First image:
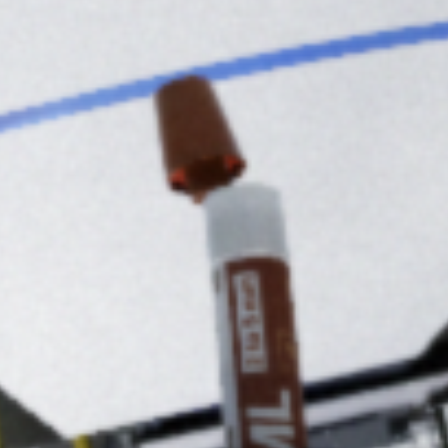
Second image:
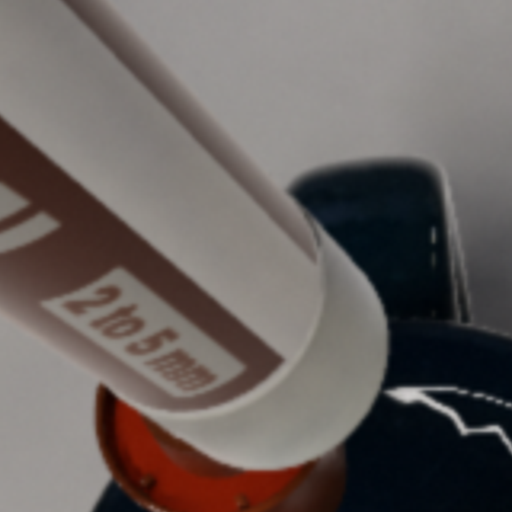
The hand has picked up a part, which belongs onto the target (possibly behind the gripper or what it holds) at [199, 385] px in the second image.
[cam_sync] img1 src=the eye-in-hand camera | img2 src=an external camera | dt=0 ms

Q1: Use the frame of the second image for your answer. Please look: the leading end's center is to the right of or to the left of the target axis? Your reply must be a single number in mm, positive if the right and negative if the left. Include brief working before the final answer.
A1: Leading end at (274, 354), target at (199, 385)
Gap along the axis ≈ 2.3 mm
Pushed straight on, it lands at (279, 363)
Its miss has a component of 79.9 px to the right
Scale that way ≈ 13.13 px/mm
Offset = 79.9 / 13.13 = 6.1 mm
Final answer: +6.1
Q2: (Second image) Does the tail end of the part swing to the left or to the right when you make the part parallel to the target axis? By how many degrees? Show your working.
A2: Leading end at (274, 354)
30 mm back along its center line: (115, 219)
If it were straight, that would be at (189, 205)
The difference has a component of 75.6 px to the left
At about 16.36 px/mm, that's 75.6 / 16.36 = 4.6 mm
Its tail end leans asin(4.6 / 30) = 9° that way, so its leading end points to the right
Final answer: Right, 9°
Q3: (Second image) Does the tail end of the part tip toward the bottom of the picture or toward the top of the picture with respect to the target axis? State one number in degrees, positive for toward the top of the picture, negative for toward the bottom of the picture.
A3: -1
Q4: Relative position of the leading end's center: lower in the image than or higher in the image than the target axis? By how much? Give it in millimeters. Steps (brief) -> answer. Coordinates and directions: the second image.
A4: Leading end at (274, 354), target at (199, 385)
Gap along the axis ≈ 2.3 mm
Pushed straight on, it lands at (279, 363)
Its miss has a component of 19.8 px toward the top of the picture
Scale that way ≈ 12.77 px/mm
Offset = 19.8 / 12.77 = 1.6 mm
Final answer: Higher, 1.6 mm
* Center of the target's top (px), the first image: (212, 197)
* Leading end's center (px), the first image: (242, 198)
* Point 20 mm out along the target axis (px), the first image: (235, 279)
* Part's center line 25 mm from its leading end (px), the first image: (253, 306)
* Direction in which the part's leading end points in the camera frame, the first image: [-0.05, -0.97, 0.22]
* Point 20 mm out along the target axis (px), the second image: (136, 299)
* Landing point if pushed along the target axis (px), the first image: (239, 189)
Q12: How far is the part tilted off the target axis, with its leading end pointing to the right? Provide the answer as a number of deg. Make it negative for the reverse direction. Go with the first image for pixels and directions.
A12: +9
